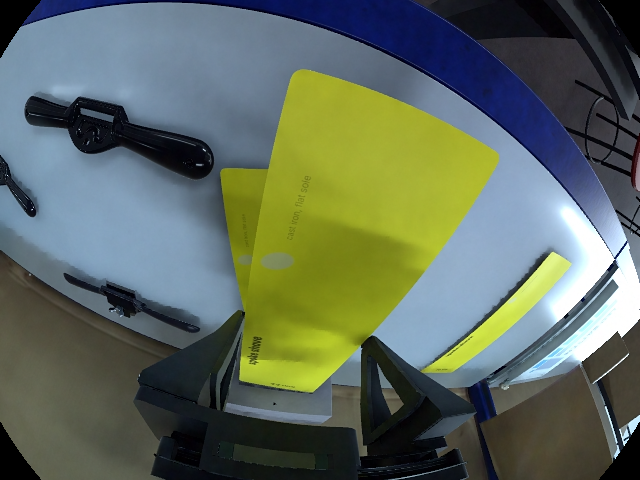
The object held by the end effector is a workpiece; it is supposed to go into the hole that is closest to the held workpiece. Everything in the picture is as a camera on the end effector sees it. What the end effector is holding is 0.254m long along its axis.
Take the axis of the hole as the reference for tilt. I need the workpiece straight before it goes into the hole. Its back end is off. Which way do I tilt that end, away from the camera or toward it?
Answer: Away from the camera.
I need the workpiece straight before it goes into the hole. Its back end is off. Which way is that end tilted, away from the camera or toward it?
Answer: Toward the camera.
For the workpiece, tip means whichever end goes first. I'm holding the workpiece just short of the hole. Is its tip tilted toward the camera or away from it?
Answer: Away from the camera.
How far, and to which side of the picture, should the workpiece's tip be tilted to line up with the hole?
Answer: 3° to the right
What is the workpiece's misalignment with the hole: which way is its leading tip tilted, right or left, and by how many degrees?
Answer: Left, 3 degrees
